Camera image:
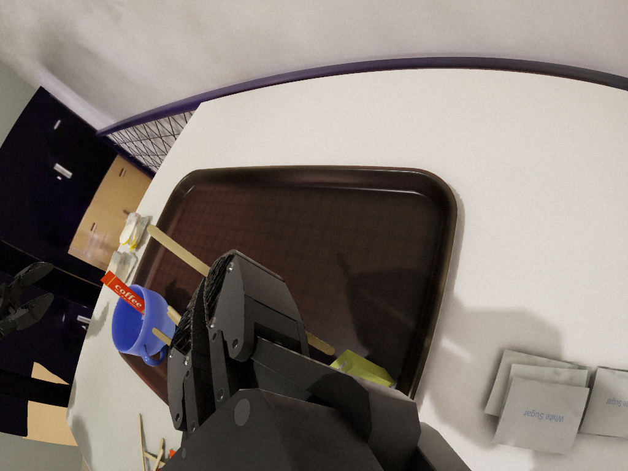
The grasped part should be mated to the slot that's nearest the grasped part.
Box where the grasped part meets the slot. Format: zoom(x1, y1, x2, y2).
zoom(280, 320, 380, 420)
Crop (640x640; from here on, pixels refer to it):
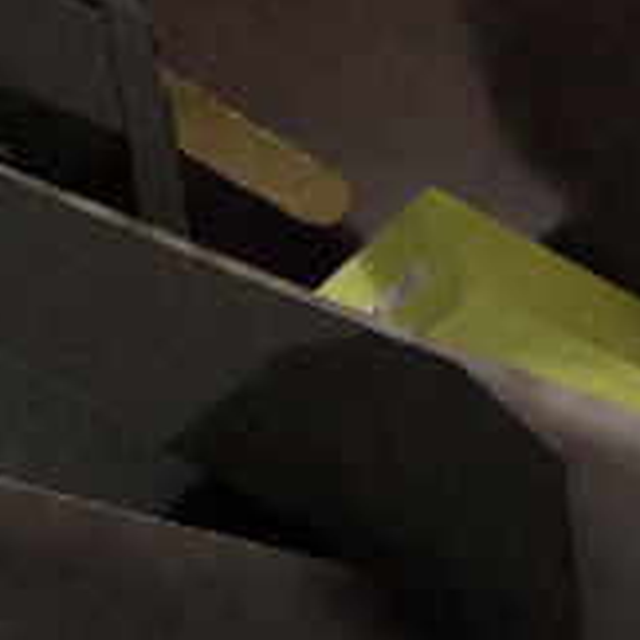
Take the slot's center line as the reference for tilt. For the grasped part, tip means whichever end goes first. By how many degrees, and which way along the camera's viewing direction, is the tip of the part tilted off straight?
10° toward the camera
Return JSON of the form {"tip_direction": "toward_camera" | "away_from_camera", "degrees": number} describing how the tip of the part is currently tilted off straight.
{"tip_direction": "toward_camera", "degrees": 10}
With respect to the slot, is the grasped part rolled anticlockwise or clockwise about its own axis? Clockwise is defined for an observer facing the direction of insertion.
anticlockwise
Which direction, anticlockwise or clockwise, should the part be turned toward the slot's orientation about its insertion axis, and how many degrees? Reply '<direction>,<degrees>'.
clockwise,20
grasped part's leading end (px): (342, 210)
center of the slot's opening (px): (395, 293)
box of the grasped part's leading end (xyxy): [327, 188, 358, 232]
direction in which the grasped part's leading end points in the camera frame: [0.78, 0.59, 0.21]
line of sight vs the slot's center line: 49°
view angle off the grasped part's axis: 62°
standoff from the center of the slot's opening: 12.4 mm
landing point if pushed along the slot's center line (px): (422, 252)
